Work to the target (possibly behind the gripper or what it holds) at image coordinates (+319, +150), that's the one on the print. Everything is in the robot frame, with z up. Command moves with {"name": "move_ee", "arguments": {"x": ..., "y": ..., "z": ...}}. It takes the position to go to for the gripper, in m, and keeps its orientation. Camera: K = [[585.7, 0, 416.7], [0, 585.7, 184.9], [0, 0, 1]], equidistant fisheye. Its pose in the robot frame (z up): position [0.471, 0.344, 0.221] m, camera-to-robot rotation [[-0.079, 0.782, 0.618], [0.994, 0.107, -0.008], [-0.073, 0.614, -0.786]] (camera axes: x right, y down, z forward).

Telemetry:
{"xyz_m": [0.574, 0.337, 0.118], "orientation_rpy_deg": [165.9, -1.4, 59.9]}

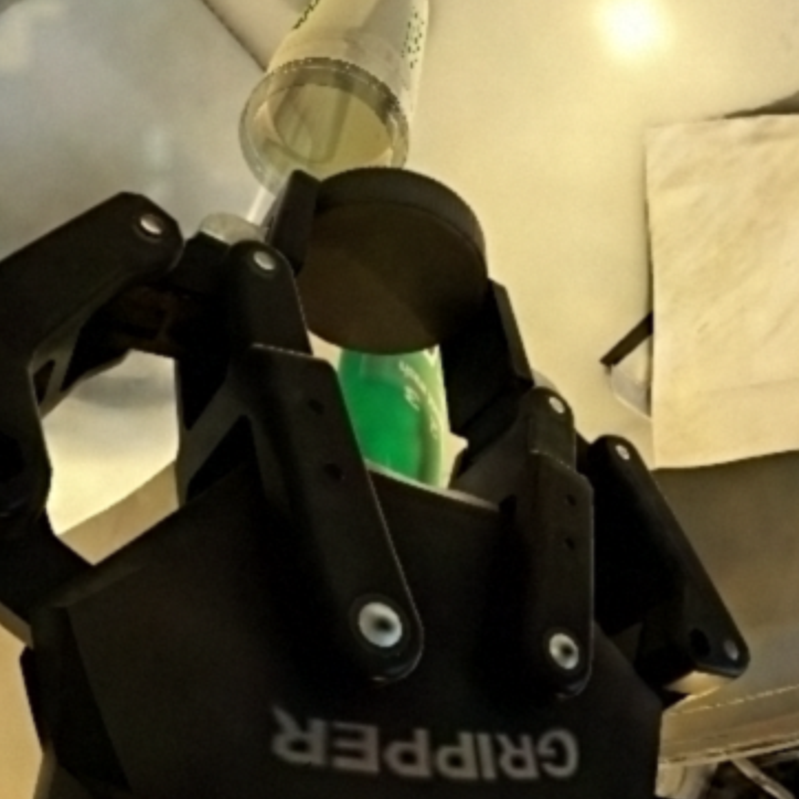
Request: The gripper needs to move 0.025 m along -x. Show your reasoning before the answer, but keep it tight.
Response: Now at [0.574, 0.337, 0.118]
Move by [-0.025, 0.000, 0.000]
x: 0.574 - 0.025 = 0.549
y: 0.337 + 0.000 = 0.337
z: 0.118 + 0.000 = 0.118
So: {"name": "move_ee", "arguments": {"x": 0.549, "y": 0.337, "z": 0.118}}
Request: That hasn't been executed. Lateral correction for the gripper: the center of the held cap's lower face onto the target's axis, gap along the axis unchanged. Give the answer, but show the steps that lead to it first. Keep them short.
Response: Now at [0.574, 0.337, 0.118]
Move by [-0.016, -0.020, 0.000]
x: 0.574 - 0.016 = 0.558
y: 0.337 - 0.020 = 0.317
z: 0.118 + 0.000 = 0.118
So: {"name": "move_ee", "arguments": {"x": 0.558, "y": 0.317, "z": 0.118}}
